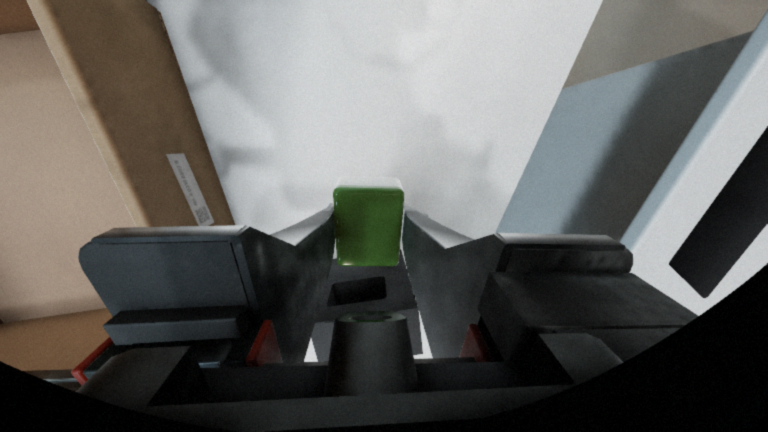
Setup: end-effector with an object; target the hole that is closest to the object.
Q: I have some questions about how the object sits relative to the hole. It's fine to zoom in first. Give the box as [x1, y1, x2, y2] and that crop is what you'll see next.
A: [300, 160, 500, 360]
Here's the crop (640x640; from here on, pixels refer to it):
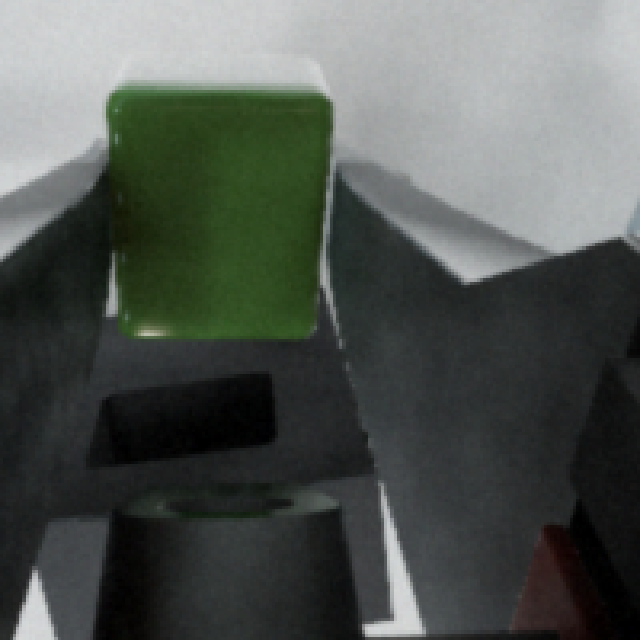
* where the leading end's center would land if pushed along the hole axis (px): [235, 409]
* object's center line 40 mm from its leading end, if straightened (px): [181, 88]
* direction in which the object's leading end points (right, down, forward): [-0.04, 0.90, 0.43]
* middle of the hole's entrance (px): [184, 416]

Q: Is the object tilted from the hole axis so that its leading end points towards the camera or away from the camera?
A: away

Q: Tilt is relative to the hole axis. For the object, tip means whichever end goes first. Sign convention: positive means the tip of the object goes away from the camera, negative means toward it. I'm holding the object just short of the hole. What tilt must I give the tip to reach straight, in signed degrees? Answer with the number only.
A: -10
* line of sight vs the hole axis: 56°
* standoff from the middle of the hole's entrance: 21.6 mm

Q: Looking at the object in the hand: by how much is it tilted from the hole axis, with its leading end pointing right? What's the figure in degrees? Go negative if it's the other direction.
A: -8

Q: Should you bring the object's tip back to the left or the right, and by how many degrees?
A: The right, 8°
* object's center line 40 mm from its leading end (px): [221, 95]
